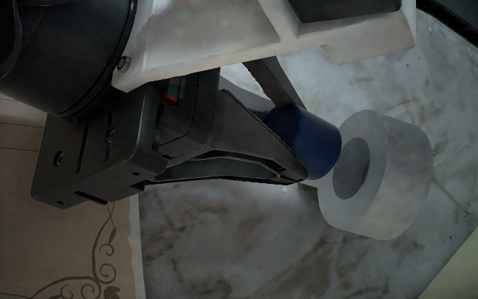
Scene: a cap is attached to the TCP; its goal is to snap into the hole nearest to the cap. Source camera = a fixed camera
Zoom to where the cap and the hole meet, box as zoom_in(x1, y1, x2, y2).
zoom_in(240, 90, 390, 240)
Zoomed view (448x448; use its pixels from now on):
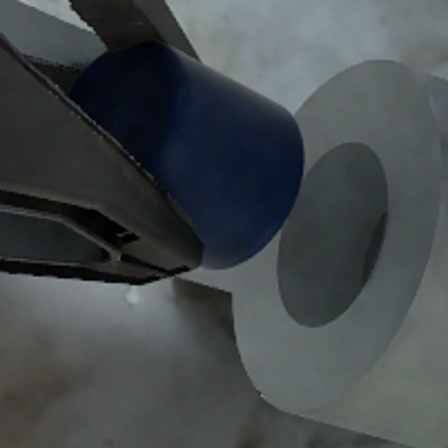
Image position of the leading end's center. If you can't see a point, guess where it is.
(236, 184)
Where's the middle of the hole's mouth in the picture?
(330, 234)
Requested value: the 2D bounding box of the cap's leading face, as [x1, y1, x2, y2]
[170, 99, 305, 271]
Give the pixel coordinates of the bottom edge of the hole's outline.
(302, 325)
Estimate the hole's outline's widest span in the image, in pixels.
192 px
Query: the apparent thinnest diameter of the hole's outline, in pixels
100 px
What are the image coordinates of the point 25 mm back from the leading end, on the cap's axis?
(112, 122)
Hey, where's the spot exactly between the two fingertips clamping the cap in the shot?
(175, 172)
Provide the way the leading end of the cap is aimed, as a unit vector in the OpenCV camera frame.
[0.74, 0.34, 0.58]
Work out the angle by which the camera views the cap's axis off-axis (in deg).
49°
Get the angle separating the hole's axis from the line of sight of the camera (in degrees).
59°
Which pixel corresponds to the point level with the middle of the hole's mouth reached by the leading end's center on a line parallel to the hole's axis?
(320, 210)
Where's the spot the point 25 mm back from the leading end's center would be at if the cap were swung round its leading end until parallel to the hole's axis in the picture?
(84, 137)
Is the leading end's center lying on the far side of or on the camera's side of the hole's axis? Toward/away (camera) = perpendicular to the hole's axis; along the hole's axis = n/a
far side
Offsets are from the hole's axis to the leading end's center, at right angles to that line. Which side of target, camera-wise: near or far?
Far.
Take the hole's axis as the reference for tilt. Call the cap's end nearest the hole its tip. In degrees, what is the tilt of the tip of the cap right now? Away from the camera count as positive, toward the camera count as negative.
+13°
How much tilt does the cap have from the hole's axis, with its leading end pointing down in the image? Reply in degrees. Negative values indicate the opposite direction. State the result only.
7
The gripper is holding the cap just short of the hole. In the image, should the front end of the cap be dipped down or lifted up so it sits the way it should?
up
